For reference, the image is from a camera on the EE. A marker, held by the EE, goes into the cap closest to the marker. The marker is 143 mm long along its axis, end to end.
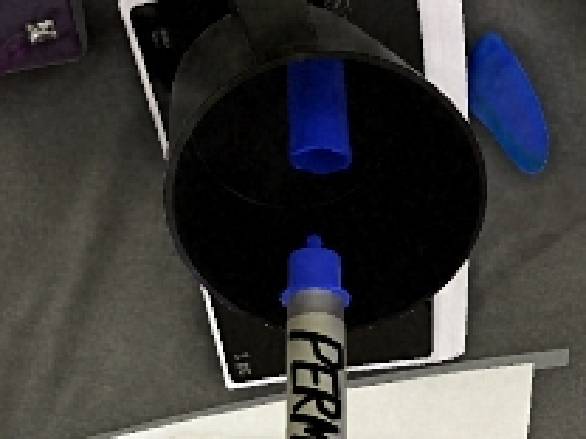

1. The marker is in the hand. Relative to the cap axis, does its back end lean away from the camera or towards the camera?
Towards
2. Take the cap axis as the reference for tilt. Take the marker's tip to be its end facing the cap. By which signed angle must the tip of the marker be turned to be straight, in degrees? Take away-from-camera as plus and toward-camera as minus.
-10°
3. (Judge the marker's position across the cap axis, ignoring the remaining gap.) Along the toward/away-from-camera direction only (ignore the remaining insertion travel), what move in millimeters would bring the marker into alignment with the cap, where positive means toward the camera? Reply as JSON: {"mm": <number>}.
{"mm": -10}
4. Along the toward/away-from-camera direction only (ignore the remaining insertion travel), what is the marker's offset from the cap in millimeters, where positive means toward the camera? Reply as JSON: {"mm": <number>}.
{"mm": 10}
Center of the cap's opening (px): (320, 160)
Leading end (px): (313, 234)
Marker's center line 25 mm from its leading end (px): (315, 317)
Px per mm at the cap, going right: 3.5
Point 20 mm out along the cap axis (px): (322, 221)
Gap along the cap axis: 28 mm
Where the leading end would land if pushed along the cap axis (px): (310, 144)
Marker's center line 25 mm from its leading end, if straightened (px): (315, 322)
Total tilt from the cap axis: 10 degrees
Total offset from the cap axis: 10 mm
